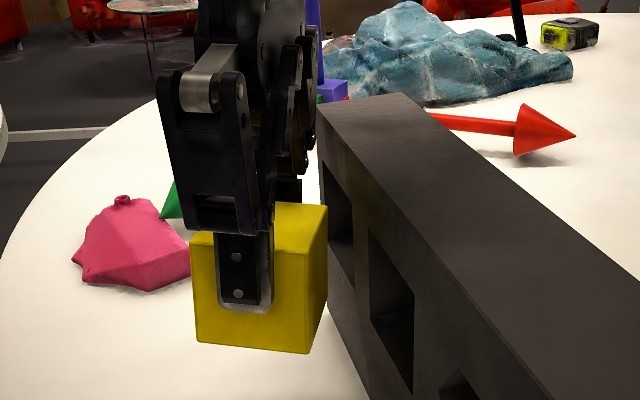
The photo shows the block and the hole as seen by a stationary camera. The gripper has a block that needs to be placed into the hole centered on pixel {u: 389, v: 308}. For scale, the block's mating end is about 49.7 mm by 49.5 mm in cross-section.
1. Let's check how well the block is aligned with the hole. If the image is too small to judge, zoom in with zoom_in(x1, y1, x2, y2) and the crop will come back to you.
zoom_in(130, 20, 510, 400)
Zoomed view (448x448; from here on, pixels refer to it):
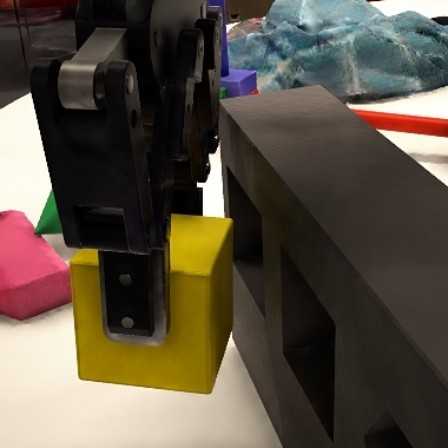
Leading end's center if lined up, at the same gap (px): (246, 354)
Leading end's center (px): (224, 303)
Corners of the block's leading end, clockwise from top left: (235, 217), (234, 326), (211, 398), (211, 274)
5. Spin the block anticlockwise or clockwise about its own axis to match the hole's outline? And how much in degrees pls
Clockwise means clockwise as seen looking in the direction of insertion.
6° clockwise
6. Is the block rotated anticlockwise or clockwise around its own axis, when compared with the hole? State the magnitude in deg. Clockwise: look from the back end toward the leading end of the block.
6° anticlockwise
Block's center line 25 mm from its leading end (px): (159, 297)
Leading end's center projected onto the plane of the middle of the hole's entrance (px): (279, 292)
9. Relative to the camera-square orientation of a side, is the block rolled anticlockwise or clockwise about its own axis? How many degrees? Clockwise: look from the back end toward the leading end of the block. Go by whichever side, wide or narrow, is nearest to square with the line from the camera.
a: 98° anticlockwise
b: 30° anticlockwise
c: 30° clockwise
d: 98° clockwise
c
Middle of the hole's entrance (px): (305, 340)
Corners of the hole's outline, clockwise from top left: (280, 242), (336, 324), (333, 446), (282, 353)
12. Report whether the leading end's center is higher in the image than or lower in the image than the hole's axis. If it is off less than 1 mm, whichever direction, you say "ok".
Higher
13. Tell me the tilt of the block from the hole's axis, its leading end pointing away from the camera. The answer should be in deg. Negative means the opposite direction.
-19
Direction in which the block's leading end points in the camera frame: [0.98, 0.08, -0.16]
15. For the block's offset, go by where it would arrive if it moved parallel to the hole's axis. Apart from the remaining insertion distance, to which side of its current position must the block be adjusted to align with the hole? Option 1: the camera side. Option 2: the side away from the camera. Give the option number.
1
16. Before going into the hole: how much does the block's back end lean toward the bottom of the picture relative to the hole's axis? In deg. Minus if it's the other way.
-18
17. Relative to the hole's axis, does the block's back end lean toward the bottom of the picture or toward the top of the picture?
Up
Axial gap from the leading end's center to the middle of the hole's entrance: 21.8 mm
